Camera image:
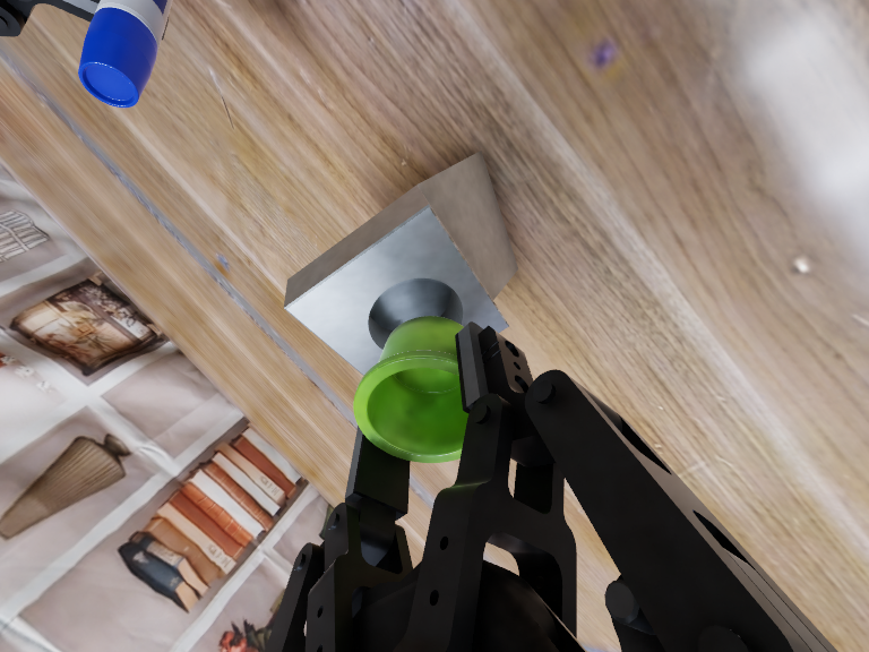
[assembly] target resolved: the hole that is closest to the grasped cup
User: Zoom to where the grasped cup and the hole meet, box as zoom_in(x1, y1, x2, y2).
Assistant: zoom_in(270, 210, 510, 450)
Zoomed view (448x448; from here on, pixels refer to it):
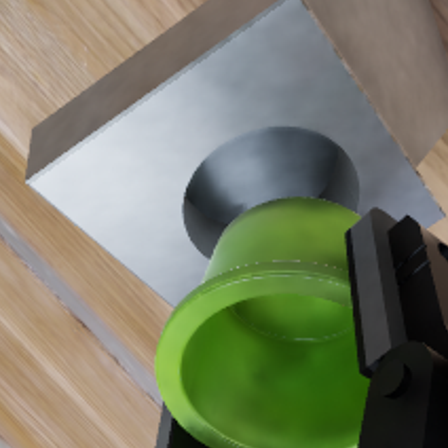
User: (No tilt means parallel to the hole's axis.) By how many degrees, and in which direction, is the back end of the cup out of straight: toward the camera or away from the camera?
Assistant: 8.0°, toward the camera
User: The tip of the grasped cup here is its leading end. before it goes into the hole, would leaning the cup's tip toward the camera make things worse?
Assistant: no
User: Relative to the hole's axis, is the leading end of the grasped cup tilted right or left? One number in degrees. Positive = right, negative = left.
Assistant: 14.2
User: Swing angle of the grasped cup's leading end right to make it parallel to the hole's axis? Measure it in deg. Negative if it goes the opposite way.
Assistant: -14.2
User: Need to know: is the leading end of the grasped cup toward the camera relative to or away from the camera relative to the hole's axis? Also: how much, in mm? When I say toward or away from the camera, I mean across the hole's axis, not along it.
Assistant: away, 5 mm
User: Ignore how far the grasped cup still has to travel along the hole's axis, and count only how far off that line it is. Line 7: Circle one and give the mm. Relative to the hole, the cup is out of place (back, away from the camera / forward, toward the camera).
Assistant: Back, away from the camera, 5 mm
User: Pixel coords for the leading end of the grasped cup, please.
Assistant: [301, 271]
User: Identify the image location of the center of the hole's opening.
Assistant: [273, 205]
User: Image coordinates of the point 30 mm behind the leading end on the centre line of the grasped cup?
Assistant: [293, 364]
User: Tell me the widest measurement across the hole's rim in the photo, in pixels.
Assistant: 180 px
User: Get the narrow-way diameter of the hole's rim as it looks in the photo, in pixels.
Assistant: 143 px
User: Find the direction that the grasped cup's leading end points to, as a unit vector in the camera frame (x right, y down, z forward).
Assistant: [0.05, -0.54, 0.84]
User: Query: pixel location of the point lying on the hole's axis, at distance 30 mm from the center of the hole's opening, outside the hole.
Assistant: [300, 286]
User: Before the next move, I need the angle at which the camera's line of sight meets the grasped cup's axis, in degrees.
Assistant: 37.0°
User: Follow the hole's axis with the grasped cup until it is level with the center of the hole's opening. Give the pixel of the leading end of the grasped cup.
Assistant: [283, 219]
